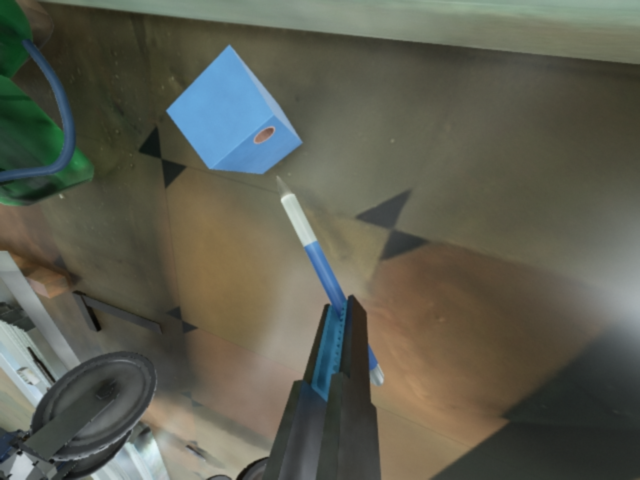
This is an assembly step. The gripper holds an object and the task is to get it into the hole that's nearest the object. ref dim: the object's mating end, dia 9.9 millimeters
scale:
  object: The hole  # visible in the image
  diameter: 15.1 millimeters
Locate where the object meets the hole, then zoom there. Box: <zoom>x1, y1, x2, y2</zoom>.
<zoom>210, 90, 350, 230</zoom>
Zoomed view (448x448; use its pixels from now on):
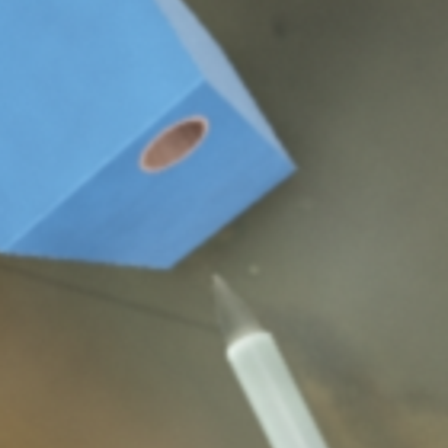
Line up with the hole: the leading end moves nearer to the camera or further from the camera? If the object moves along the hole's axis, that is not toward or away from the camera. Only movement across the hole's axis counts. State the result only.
further
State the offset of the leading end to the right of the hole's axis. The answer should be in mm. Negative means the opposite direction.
-8.4
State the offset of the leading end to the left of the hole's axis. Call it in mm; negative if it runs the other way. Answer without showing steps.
+8.4
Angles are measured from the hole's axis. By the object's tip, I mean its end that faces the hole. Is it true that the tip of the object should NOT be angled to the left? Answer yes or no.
no
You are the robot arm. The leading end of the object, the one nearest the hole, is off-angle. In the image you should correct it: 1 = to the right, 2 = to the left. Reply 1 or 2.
2
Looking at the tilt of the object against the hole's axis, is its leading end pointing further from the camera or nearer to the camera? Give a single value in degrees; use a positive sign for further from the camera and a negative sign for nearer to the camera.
+16
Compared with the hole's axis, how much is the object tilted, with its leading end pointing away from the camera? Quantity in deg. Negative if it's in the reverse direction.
+16
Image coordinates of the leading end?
[214, 275]
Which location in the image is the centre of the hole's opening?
[174, 145]
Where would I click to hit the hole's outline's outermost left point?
[144, 165]
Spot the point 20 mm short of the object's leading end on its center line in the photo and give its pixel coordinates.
[254, 357]
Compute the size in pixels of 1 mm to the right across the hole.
4.7
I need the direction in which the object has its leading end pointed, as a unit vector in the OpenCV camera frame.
[-0.45, -0.89, 0.08]
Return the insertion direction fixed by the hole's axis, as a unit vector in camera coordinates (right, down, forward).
[-0.55, -0.81, -0.18]
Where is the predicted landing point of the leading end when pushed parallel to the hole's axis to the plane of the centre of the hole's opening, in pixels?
[136, 161]
